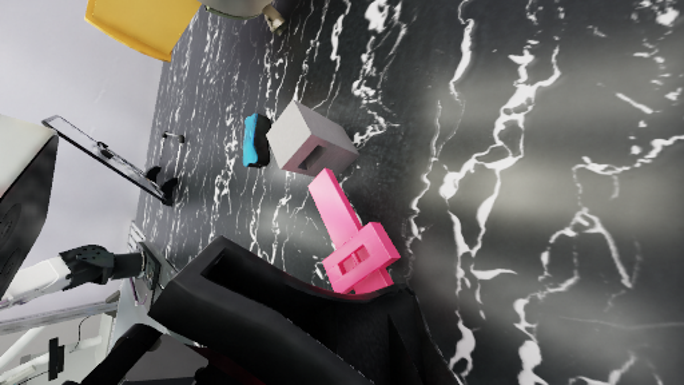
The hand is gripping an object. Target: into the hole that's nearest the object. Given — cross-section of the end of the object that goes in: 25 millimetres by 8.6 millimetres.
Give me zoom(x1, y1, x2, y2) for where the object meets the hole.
zoom(230, 120, 430, 320)
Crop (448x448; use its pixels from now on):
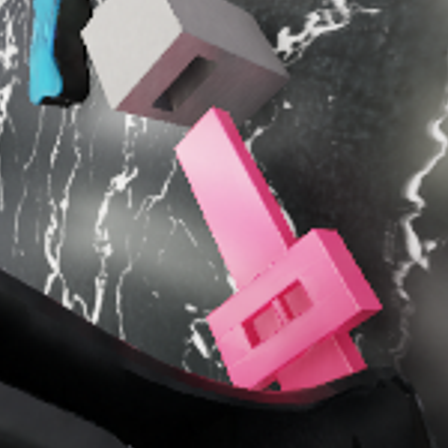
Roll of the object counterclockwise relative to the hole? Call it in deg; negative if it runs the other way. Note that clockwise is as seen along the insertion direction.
0.7
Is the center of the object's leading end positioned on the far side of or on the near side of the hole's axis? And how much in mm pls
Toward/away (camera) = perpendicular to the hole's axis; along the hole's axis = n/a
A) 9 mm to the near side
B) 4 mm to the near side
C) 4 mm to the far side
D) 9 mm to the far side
D
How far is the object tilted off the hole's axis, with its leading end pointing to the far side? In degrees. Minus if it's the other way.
5.1
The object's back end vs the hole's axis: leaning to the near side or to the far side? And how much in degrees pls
5.1 degrees to the near side
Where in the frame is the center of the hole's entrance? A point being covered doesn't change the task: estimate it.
(184, 85)
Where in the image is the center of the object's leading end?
(200, 129)
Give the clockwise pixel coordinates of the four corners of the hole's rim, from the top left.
(197, 54), (220, 64), (173, 112), (149, 106)
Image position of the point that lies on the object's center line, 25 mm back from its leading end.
(224, 179)
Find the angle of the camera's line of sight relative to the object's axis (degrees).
53.7
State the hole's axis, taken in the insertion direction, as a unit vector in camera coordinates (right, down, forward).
[-0.42, -0.80, 0.43]
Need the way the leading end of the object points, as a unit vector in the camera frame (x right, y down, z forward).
[-0.41, -0.76, 0.50]
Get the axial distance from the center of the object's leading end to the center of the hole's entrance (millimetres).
15
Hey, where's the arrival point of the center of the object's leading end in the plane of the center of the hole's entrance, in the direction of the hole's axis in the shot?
(185, 100)
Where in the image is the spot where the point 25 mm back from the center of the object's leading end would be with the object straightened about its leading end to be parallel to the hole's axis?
(225, 182)
